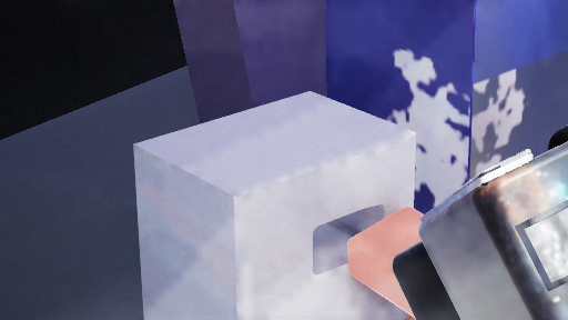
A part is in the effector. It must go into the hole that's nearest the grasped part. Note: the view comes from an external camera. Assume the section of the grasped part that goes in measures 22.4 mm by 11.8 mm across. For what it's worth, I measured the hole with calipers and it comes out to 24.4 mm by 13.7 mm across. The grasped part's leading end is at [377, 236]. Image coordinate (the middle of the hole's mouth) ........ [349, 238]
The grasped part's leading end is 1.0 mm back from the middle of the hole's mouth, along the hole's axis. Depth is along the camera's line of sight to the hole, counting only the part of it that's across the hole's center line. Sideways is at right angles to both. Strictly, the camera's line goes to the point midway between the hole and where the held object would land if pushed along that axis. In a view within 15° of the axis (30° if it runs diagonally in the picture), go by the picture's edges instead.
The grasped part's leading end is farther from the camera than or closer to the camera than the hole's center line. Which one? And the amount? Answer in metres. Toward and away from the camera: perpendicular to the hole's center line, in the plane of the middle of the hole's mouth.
0.0083 m farther

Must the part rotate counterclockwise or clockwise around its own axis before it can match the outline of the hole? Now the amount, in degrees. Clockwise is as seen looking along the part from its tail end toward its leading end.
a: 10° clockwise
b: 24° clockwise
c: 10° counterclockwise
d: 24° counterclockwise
a

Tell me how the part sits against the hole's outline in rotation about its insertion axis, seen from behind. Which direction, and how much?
Counterclockwise, 10 degrees

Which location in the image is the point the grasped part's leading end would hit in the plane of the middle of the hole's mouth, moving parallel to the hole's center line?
[374, 235]

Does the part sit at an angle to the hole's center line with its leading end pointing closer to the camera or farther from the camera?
closer

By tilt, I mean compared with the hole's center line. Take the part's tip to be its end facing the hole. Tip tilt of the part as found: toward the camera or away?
As found, the tip is tilted 4° toward the camera.

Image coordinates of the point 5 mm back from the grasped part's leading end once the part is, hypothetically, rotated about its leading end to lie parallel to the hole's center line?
[391, 243]

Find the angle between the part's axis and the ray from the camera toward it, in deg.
55

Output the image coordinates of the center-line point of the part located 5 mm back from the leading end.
[391, 245]

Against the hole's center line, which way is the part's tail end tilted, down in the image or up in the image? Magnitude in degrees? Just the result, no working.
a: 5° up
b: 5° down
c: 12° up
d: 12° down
b

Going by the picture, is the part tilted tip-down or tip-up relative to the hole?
tip-up
